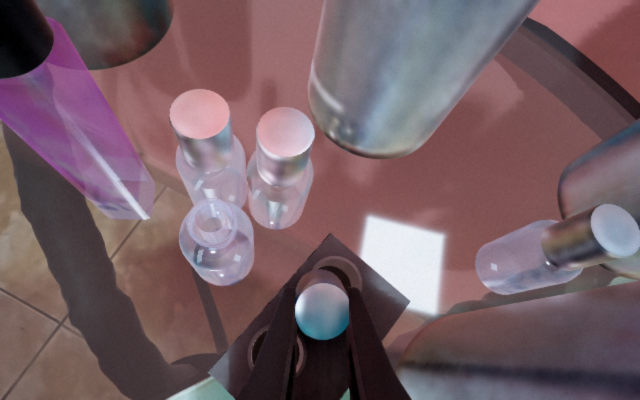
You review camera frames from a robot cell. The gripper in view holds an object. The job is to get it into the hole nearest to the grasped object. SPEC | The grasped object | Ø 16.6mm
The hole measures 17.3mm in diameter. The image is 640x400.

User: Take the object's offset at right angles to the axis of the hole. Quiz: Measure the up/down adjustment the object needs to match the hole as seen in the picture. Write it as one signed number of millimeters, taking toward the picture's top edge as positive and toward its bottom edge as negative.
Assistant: +4.5 mm
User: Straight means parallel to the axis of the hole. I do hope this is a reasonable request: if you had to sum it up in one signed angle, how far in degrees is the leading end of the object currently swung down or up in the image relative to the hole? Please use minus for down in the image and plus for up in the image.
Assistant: +20°
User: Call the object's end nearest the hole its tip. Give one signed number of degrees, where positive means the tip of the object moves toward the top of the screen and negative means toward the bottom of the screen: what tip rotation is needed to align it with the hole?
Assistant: -20
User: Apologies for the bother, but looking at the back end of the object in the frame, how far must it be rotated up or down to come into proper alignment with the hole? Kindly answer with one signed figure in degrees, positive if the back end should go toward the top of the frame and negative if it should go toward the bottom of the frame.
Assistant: +20°
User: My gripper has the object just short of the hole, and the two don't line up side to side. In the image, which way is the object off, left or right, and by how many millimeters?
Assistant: Left, 6.5 mm
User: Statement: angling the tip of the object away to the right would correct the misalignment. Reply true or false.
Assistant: false
